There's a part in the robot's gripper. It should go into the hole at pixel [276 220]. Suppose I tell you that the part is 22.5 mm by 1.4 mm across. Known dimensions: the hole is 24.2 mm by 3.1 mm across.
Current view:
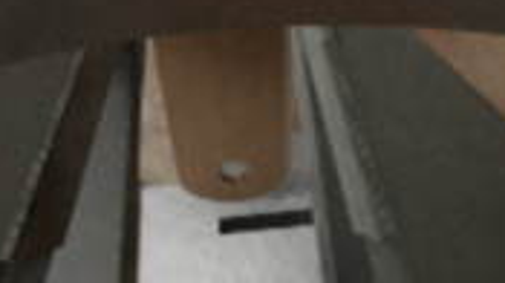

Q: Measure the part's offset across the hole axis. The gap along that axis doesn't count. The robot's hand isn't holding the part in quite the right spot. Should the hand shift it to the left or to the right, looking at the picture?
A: It should shift it to the right.
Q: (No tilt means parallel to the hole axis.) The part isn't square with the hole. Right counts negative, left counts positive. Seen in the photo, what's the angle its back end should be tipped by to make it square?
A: 10°
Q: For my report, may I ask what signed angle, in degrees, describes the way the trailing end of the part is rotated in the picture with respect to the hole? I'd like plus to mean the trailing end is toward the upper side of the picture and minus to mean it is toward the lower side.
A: +7°
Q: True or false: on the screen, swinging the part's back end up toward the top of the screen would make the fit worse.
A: True
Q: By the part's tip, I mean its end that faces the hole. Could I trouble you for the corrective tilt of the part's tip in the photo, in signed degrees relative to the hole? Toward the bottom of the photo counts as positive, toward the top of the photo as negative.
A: -7°
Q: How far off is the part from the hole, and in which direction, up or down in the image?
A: 4.1 mm up
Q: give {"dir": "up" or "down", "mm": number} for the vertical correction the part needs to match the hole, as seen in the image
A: {"dir": "down", "mm": 4.1}
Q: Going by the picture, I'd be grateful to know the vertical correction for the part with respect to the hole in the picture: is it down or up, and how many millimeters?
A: Down, 4.1 mm
